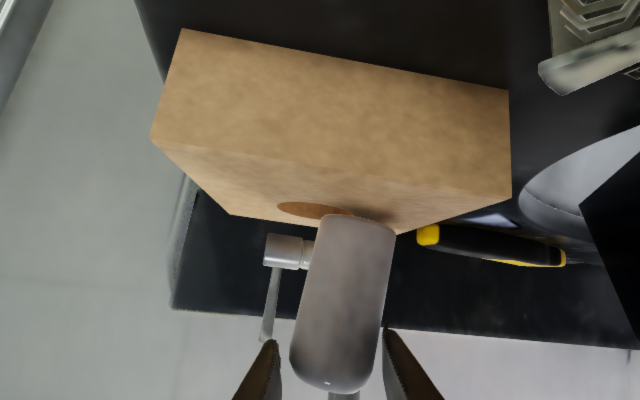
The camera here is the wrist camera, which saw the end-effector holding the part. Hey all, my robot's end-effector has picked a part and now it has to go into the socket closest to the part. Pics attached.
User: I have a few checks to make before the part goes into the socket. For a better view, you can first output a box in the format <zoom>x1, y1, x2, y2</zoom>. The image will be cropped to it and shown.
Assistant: <zoom>250, 100, 550, 400</zoom>
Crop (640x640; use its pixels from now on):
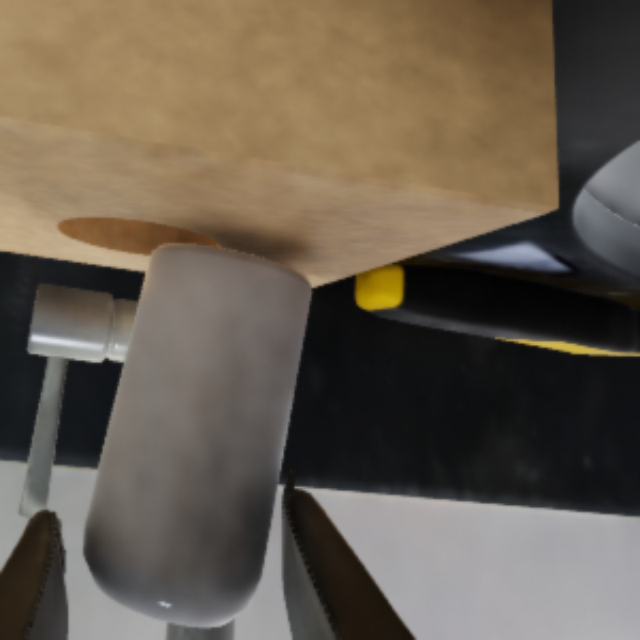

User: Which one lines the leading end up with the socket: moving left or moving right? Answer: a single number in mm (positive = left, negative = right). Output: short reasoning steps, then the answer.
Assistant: Leading end at (231, 265), socket at (138, 239)
Gap along the axis ≈ 2.7 mm
Pushed straight in, it lands at (232, 250)
Its miss has a component of 94.8 px right
Scale that way ≈ 5.54 px/mm
Offset = 94.8 / 5.54 = 17.1 mm
=> 17.1

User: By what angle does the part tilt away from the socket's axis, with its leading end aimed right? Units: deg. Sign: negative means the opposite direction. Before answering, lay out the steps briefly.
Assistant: Leading end at (231, 265)
50 mm back along its center line: (167, 568)
If it were straight, that would be at (200, 575)
The difference has a component of 33.7 px left
At about 6.36 px/mm, that's 33.7 / 6.36 = 5.3 mm
Its back end leans asin(5.3 / 50) = 6° that way, so its leading end points right
=> 6

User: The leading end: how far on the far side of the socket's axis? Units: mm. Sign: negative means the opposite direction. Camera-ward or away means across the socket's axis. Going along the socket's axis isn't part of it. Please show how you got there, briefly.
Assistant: Leading end at (231, 265), socket at (138, 239)
Gap along the axis ≈ 2.7 mm
Pushed straight in, it lands at (232, 250)
Its miss has a component of 1.0 px closer to the camera
Scale that way ≈ 1.13 px/mm
Offset = 1.0 / 1.13 = 0.9 mm
=> -0.9
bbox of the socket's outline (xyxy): [57, 217, 220, 257]
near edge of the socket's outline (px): (133, 219)
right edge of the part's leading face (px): (311, 283)
